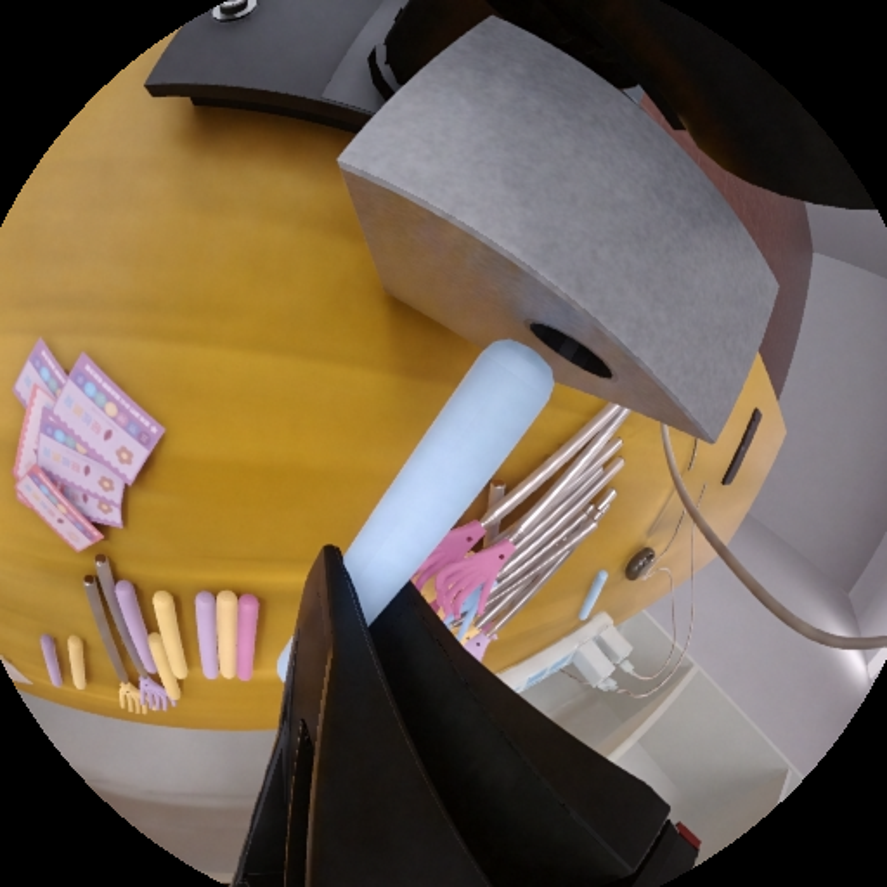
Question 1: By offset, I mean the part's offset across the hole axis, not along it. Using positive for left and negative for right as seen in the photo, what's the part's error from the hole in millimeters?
+5.4 mm
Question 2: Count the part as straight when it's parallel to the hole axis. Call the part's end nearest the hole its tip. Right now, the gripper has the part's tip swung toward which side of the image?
Right
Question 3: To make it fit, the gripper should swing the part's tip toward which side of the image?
Left
